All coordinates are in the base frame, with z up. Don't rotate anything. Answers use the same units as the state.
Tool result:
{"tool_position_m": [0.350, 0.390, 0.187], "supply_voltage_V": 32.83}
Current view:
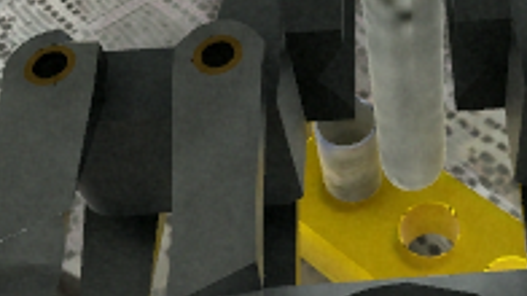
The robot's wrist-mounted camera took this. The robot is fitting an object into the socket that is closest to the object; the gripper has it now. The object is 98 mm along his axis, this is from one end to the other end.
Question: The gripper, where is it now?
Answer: [0.350, 0.390, 0.187]

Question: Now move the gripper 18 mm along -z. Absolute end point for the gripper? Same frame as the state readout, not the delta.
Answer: [0.350, 0.390, 0.169]

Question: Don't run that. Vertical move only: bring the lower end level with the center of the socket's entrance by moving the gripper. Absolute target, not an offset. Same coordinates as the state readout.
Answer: [0.350, 0.390, 0.159]
